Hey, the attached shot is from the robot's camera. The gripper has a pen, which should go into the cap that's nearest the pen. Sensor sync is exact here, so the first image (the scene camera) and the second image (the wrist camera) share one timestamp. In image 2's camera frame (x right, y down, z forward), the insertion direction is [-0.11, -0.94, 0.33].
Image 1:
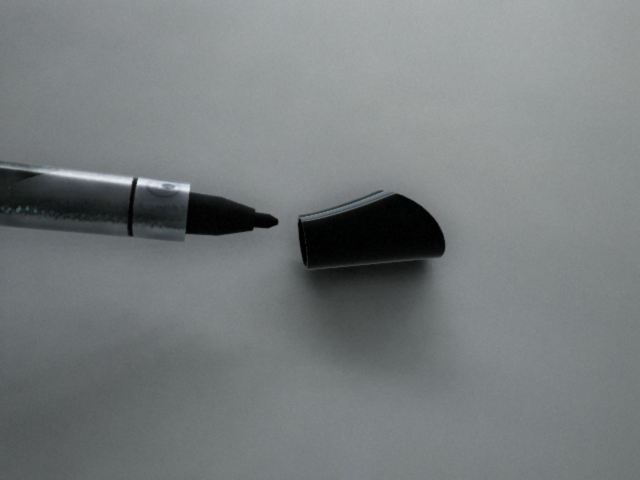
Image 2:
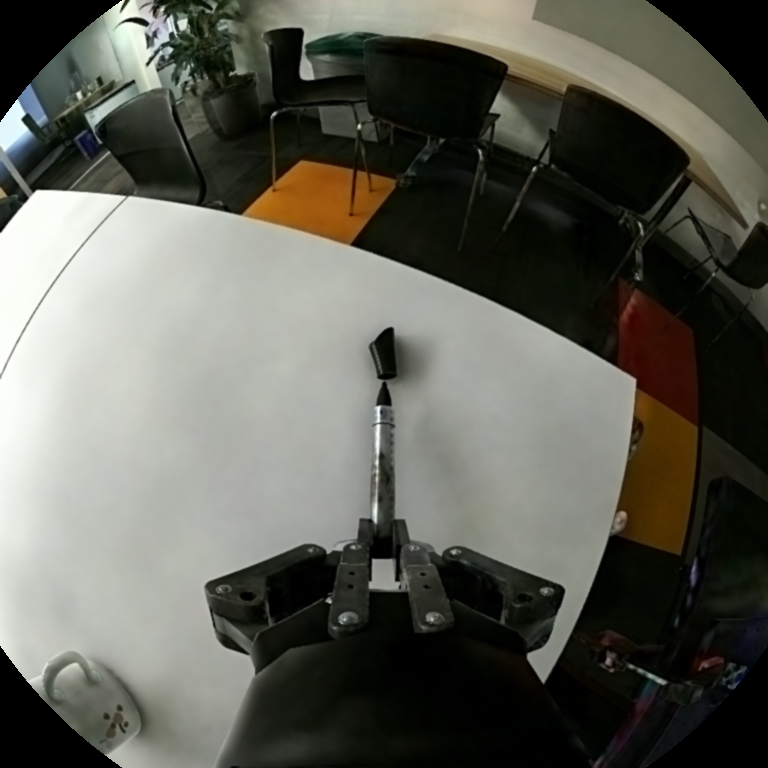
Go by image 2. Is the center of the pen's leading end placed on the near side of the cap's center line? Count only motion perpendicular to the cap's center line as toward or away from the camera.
Yes

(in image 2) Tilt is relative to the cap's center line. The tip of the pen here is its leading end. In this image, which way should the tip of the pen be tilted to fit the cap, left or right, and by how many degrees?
Left, 6 degrees

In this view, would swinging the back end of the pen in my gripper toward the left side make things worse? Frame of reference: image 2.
Yes

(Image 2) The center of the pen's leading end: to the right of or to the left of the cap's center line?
Left

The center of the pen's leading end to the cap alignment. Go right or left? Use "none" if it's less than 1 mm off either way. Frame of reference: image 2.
Right

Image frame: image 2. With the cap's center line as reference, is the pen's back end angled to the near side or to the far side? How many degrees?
13 degrees to the near side

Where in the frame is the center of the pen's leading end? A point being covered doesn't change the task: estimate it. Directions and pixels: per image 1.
(278, 222)

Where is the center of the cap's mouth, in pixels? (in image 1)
(302, 242)

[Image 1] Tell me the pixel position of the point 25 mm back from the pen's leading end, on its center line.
(182, 212)

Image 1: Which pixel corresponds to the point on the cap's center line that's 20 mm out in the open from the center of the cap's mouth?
(231, 252)

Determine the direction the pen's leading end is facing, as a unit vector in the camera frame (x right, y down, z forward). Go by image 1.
[0.96, 0.09, 0.27]

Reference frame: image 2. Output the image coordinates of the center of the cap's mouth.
(387, 376)

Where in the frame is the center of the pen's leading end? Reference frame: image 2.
(384, 381)

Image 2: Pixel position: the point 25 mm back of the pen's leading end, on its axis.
(383, 412)

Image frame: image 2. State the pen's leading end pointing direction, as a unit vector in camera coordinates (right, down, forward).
[0.01, -0.85, 0.53]

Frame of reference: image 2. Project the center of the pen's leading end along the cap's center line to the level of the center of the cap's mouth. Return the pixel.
(383, 373)

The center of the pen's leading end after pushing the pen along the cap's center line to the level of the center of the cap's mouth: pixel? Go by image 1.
(301, 219)

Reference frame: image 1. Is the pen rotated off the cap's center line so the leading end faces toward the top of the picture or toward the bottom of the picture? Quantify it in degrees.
13 degrees down

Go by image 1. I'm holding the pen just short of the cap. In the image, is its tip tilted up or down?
Down
